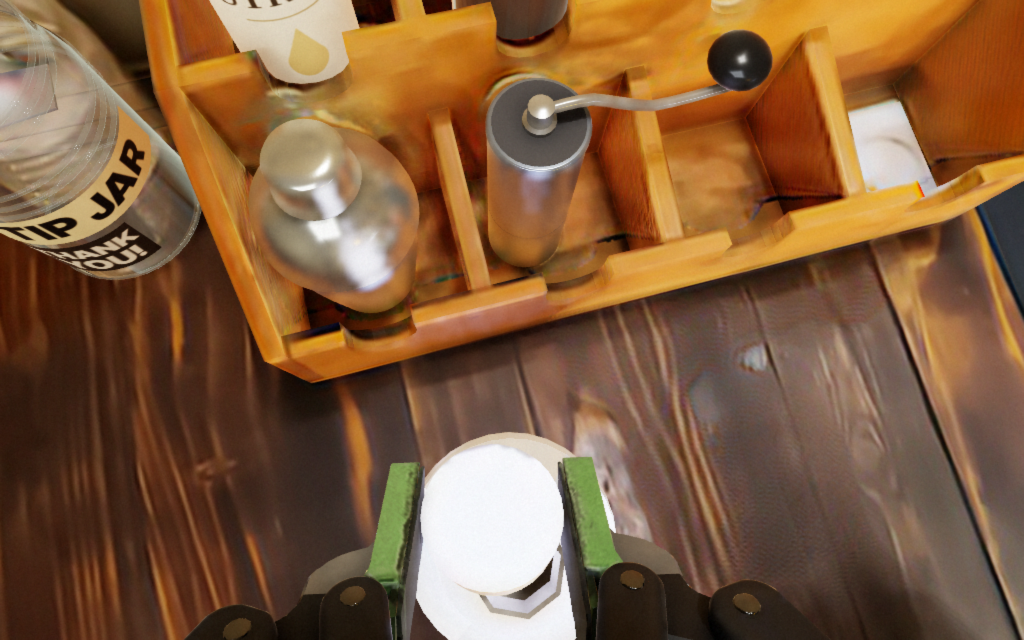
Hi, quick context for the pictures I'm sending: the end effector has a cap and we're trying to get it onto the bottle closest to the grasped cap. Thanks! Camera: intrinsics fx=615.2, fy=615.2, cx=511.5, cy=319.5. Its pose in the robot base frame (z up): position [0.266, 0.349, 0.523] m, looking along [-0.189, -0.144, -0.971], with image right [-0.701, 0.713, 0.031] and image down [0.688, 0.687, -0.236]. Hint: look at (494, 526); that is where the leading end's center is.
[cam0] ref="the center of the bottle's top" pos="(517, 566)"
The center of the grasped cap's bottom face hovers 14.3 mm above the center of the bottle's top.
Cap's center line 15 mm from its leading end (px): (492, 516)
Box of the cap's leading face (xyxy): [430, 462, 557, 595]
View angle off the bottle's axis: 8°
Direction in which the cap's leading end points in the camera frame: [0.00, 0.45, 0.90]
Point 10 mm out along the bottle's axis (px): (518, 572)
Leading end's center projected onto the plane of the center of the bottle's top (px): (493, 521)
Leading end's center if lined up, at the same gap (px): (519, 575)
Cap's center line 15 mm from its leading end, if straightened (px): (494, 531)
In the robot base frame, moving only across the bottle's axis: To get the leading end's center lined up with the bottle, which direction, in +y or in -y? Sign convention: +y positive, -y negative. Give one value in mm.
13.0
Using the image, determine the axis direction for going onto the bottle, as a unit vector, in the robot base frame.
[0.00, 0.00, -1.00]
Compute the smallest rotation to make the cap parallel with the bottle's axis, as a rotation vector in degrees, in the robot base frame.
[-10, 8, 0]
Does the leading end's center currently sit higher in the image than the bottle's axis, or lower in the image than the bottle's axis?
Higher
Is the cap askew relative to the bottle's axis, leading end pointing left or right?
Right
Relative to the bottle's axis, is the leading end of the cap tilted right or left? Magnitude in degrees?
2° right
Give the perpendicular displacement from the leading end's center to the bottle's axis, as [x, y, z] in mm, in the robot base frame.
[3.9, 13.0, 0.0]
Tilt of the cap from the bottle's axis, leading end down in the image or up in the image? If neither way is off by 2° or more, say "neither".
Down
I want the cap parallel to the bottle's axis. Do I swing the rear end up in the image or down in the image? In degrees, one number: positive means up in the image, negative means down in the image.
-13
